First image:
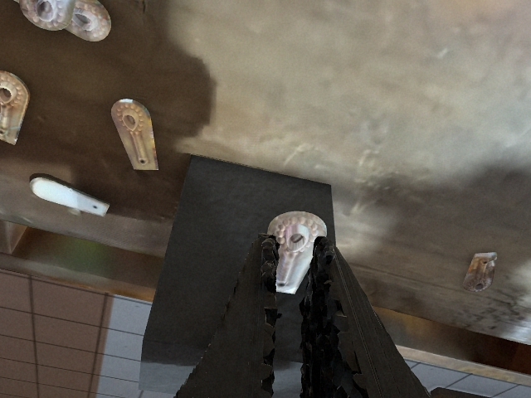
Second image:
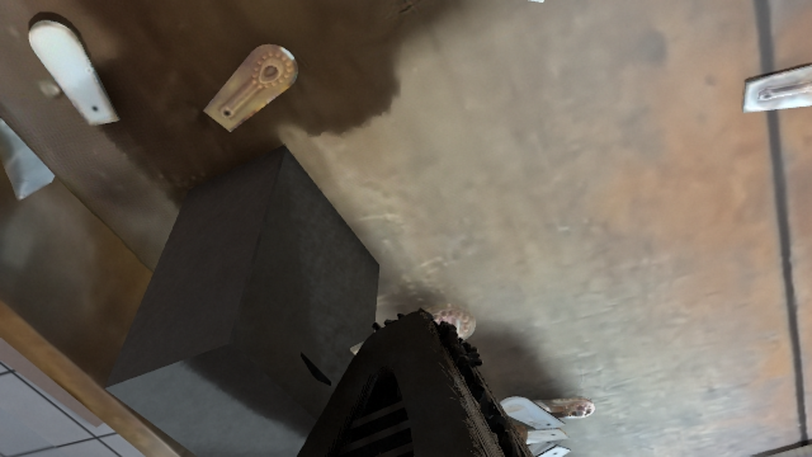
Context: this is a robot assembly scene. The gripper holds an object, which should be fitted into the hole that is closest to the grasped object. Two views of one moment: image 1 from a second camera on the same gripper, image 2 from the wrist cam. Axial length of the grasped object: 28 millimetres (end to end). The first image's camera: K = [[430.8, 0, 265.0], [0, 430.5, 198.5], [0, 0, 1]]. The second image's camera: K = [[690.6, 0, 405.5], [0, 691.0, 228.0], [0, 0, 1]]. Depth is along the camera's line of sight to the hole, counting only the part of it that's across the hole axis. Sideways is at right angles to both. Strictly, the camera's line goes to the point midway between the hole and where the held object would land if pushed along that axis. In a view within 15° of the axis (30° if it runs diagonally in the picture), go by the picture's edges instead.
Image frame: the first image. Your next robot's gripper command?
Tilt the object's tail end 4.3° right, pivoting on its leading end. Shift the object 1.4 mm left and 1.9 mm toward the camera. Then guide it straight in.
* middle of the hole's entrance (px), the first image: (259, 315)
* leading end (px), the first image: (277, 290)
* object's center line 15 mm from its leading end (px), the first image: (290, 253)
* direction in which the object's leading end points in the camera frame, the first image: [-0.16, 0.68, 0.71]
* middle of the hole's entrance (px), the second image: (315, 372)
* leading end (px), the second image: (361, 359)
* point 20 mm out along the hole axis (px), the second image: (393, 347)
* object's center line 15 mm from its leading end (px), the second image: (418, 336)
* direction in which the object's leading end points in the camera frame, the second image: [-0.84, 0.40, 0.38]
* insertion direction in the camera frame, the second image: [-0.88, 0.34, 0.34]
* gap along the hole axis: 10.7 mm
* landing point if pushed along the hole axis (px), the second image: (321, 372)
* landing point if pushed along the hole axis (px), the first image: (266, 311)
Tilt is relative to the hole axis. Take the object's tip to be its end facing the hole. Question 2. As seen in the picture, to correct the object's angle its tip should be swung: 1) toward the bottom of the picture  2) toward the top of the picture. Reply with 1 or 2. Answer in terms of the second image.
2
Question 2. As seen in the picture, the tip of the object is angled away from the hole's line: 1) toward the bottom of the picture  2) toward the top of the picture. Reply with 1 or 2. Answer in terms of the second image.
1
